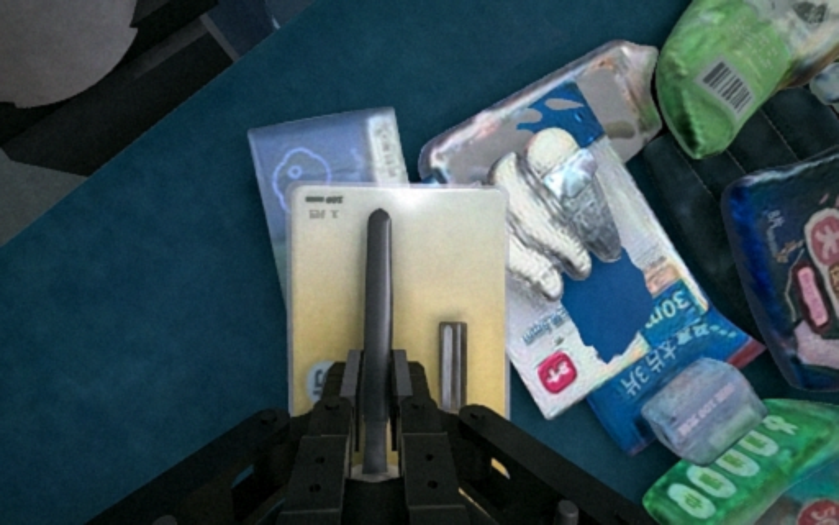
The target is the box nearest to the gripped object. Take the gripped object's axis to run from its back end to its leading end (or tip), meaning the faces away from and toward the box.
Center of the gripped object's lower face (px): (399, 398)
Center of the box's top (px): (373, 374)

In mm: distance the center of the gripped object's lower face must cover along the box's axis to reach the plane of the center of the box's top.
Can't tell exactly at this size: roughly 37 to 62 mm. A closer look would help.
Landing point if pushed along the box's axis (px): (396, 370)

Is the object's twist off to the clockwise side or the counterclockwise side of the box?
clockwise

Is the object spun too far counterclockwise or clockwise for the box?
Clockwise

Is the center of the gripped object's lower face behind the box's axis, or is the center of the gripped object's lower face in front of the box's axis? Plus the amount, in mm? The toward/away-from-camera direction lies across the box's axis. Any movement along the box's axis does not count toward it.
In front, 1.2 mm

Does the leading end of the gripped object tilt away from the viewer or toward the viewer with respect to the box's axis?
Away

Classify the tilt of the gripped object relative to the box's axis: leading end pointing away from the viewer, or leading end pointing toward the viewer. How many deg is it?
Away, 4°
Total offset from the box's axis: 12.3 mm
